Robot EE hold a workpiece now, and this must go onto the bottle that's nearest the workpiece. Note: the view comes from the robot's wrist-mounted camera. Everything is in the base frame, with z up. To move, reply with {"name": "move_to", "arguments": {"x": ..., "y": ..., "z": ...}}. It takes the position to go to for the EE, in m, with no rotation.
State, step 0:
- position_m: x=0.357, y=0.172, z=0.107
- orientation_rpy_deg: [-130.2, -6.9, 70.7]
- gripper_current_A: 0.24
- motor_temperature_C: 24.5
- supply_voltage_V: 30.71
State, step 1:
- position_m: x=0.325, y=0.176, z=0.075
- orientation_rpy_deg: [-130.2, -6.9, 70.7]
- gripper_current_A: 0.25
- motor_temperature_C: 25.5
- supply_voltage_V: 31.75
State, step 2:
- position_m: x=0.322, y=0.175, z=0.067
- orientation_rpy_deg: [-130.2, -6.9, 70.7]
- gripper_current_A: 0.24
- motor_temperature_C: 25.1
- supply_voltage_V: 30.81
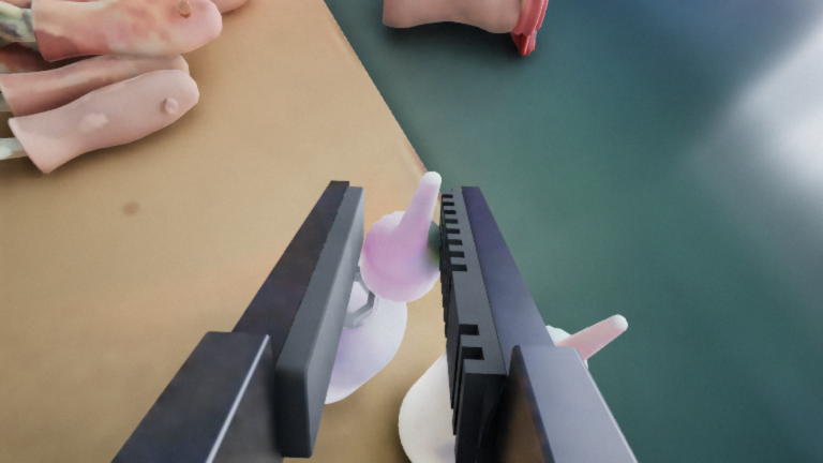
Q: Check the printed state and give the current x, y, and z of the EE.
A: x=0.322, y=0.175, z=0.067
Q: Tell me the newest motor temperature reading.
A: 25.1 C
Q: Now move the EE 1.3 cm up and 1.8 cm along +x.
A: {"name": "move_to", "arguments": {"x": 0.340, "y": 0.175, "z": 0.080}}
